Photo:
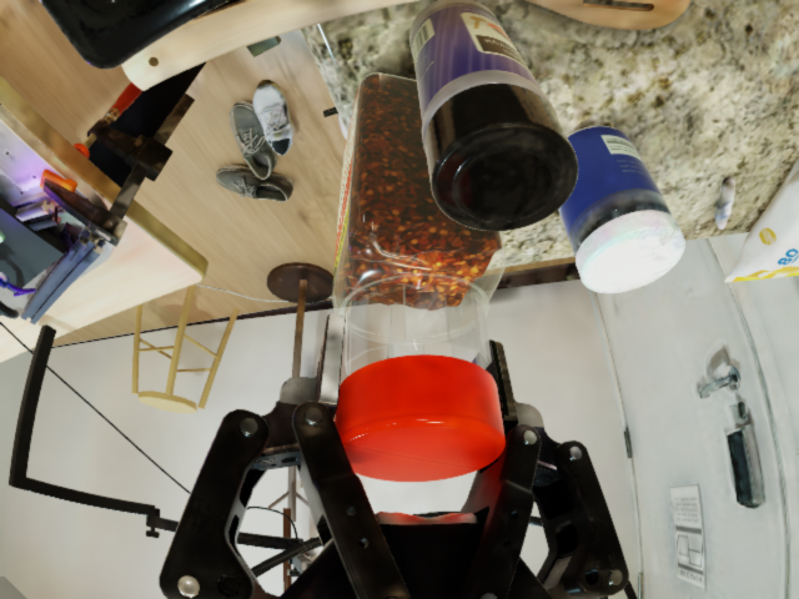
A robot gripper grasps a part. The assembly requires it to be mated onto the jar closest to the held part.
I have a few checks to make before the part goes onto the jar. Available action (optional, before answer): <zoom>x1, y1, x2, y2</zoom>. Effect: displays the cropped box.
<zoom>300, 250, 560, 510</zoom>
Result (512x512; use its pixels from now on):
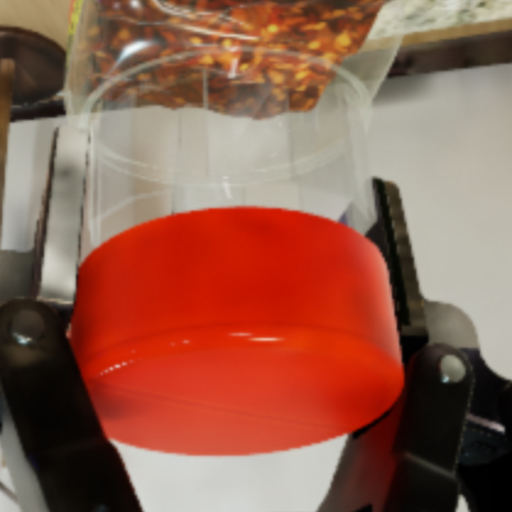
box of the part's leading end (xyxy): [72, 205, 387, 359]
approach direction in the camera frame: [-0.03, -0.87, 0.48]
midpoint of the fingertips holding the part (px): (225, 167)
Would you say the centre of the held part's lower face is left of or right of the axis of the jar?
left
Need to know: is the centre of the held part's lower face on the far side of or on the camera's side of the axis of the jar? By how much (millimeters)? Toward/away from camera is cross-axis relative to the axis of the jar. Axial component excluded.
far side, 7.7 mm
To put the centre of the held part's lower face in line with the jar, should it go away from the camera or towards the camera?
towards
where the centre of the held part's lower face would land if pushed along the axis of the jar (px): (228, 248)
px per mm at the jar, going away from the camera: 1.8
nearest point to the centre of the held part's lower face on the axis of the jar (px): (233, 285)
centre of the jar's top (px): (231, 235)
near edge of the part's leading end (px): (225, 205)
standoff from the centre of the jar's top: 9.0 mm
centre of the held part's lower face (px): (230, 296)
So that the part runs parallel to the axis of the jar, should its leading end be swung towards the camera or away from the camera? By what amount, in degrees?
towards, 14.6 degrees
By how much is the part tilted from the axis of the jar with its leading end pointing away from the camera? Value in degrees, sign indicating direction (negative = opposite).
14.6
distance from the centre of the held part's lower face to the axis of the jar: 7.7 mm
